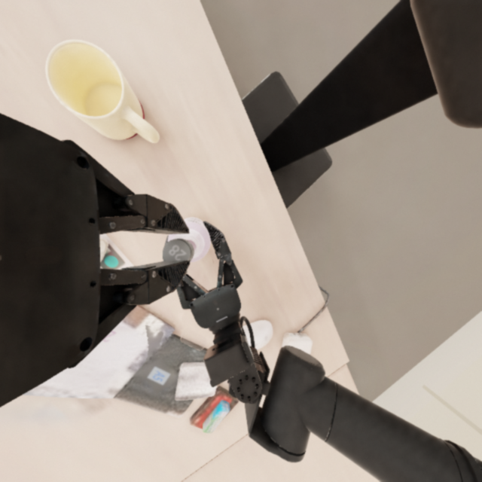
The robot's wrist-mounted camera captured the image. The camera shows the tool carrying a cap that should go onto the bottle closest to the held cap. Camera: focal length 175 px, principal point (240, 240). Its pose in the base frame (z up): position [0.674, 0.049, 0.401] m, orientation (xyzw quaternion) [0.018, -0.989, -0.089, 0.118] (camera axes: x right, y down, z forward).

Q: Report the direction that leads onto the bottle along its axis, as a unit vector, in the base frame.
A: [0.00, 0.00, -1.00]
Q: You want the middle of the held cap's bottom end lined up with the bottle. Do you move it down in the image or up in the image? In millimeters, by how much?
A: 1.1 mm down
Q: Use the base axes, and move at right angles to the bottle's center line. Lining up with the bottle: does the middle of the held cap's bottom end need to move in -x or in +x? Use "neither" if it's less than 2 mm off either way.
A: -x
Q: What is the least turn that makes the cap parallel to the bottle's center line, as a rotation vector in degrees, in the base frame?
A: [-11, -8, 0]
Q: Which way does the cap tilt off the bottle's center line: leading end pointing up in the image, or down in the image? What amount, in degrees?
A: 12° down
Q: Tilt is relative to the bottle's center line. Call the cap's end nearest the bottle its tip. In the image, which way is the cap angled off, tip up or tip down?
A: Tip down
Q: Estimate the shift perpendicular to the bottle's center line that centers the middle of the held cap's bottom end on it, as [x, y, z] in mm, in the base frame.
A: [-6.6, 0.8, 0.0]
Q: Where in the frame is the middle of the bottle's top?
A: (187, 248)
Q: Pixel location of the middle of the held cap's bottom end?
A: (180, 252)
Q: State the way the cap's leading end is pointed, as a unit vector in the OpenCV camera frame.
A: [-0.10, 0.02, 0.99]
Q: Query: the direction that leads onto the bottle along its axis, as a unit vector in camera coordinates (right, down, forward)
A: [-0.23, -0.18, 0.96]
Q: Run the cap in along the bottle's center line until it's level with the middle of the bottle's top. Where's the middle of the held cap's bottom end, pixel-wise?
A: (182, 247)
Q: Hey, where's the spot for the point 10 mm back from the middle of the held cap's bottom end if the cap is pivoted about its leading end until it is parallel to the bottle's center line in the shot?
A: (179, 254)
